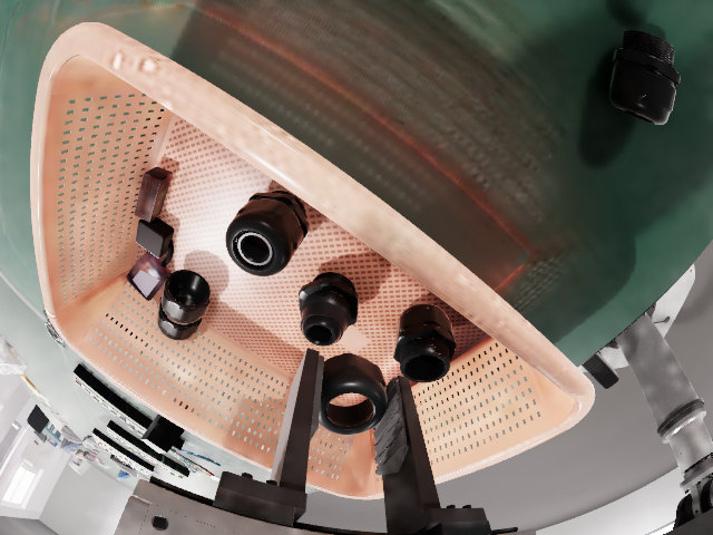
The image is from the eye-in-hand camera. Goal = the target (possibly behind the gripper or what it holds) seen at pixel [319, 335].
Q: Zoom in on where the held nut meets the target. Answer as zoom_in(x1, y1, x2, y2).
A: zoom_in(280, 270, 450, 440)
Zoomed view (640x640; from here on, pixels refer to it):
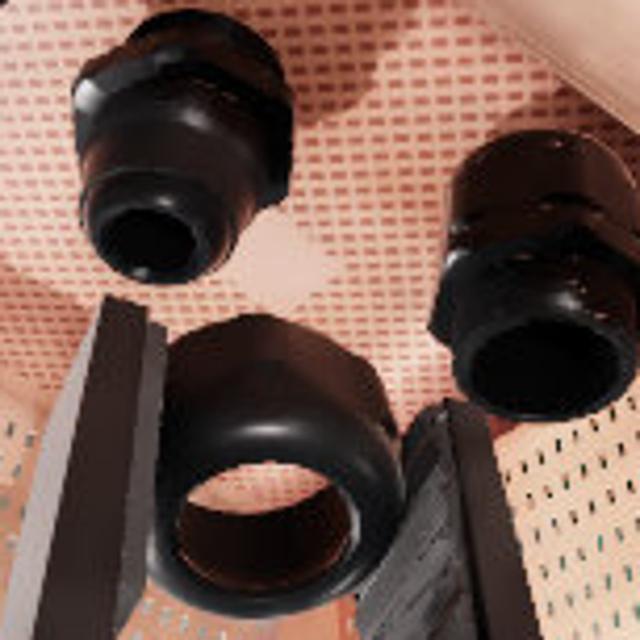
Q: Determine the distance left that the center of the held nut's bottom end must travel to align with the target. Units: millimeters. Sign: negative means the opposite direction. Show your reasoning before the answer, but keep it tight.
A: Leading end at [250, 424], target at [150, 245]
Gap along the axis ≈ 28.1 mm
Pushed straight on, it lands at [275, 287]
Its miss has a component of 131.7 px right
Scale that way ≈ 6.12 px/mm
Offset = 131.7 / 6.12 = 21.5 mm
Answer: +21.5
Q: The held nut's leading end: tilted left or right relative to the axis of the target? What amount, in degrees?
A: 8° left
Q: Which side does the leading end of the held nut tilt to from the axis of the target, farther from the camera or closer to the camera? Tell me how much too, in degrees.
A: 23° farther
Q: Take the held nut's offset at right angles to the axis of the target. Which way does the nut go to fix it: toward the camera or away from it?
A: Toward the camera, 2.8 mm.
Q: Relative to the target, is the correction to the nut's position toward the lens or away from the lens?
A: Toward the lens
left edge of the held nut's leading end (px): [123, 404]
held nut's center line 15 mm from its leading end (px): [258, 484]
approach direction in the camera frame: [0.13, -0.55, 0.83]
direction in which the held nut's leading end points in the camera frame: [-0.10, -0.23, 0.97]
